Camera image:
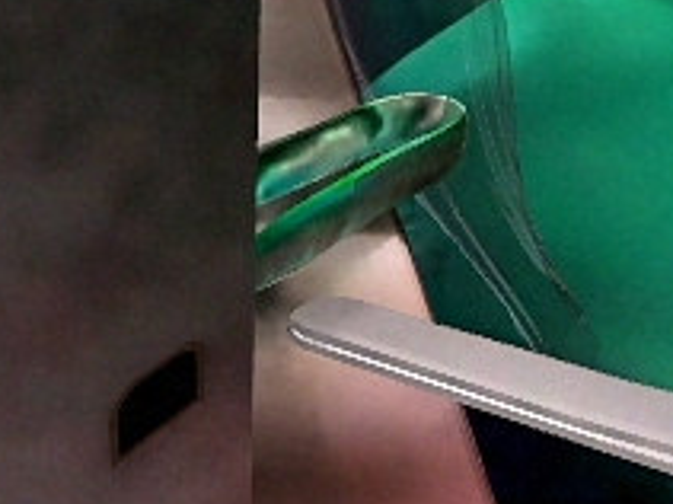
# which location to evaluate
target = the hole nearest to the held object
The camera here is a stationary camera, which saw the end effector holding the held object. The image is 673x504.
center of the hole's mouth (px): (158,398)
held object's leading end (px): (307,314)
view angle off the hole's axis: 59°
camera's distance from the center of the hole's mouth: 10.7 cm
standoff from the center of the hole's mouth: 12.8 mm
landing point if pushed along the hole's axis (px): (174,273)
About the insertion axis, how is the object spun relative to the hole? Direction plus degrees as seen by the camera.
CW 6°
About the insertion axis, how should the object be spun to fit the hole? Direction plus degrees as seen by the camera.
CCW 6°
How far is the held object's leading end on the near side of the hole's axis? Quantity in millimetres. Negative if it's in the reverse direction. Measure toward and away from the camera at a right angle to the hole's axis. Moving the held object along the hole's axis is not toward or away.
3.2
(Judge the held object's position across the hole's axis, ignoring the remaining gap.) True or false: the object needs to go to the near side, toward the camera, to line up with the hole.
False
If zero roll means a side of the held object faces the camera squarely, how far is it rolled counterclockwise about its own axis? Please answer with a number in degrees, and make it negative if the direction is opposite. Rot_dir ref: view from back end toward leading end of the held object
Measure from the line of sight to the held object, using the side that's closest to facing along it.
23
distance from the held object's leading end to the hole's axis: 10.8 mm
